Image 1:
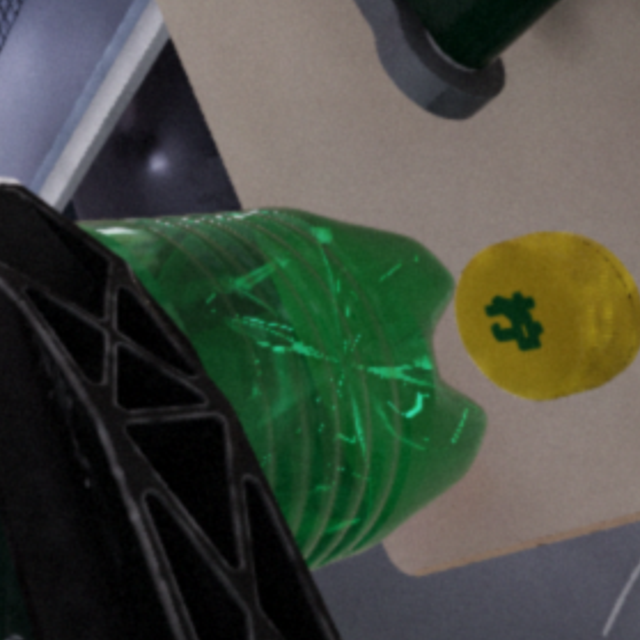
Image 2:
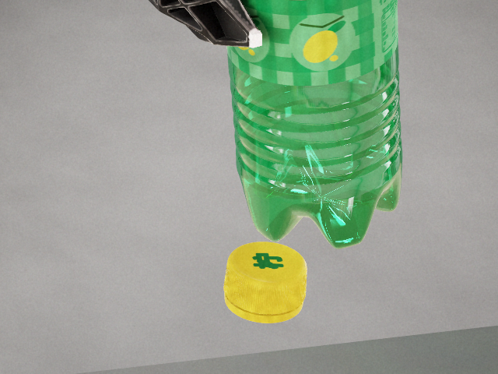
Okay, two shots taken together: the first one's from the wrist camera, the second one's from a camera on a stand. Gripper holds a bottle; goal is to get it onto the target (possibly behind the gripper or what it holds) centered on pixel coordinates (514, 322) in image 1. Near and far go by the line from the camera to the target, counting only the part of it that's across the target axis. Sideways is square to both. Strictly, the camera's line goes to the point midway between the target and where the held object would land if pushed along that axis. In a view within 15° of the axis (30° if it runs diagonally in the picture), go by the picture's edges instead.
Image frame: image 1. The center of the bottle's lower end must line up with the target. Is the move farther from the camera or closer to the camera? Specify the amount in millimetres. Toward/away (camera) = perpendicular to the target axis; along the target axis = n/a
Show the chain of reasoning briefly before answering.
Image 1: leading end at [362, 359], target at [514, 322]
Image 2: leading end at [322, 210], target at [267, 260]
Let g be the gap along the axis, d the offset away from image 1's camera, and s the offset downward in image 1
s ≈ -0.9 mm
In image 1 it looks 27.6 mm out along the axis: 0.62 g + 0.78 d = 27.6
In image 2 it looks 17.8 mm across the axis (right is positive): 0.98 d - 0.21 s = 17.8
Solving: g = 21.9 mm, d = 18.0 mm
Final answer: 18.0 mm closer
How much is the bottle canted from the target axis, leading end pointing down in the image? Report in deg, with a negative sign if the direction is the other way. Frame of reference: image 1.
1
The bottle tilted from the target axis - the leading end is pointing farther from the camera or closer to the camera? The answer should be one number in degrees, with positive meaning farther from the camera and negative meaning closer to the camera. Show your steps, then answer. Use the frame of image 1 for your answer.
Leading end at [362, 359]
30 mm back along its center line: [255, 384]
If it were straight, that would be at [238, 393]
The difference has a component of 17.0 px closer to the camera
At about 3.59 px/mm, that's 17.0 / 3.59 = 4.7 mm
Its rear end leans asin(4.7 / 30) = 9° that way, so its leading end points farther from the camera
Final answer: 9
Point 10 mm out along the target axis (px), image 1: [479, 331]
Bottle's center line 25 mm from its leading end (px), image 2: [318, 151]
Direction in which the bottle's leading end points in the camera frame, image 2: [0.07, 0.83, 0.55]
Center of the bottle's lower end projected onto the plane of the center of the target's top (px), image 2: [316, 261]
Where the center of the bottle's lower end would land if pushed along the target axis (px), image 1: [440, 337]
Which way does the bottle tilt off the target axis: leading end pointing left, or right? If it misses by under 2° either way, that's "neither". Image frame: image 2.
Right
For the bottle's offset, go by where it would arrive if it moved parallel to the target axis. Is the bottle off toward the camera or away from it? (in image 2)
away
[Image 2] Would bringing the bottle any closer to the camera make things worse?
No
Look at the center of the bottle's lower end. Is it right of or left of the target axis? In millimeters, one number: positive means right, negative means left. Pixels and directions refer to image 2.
17.7
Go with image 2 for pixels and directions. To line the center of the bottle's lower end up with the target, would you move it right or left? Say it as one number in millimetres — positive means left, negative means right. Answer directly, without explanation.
17.7
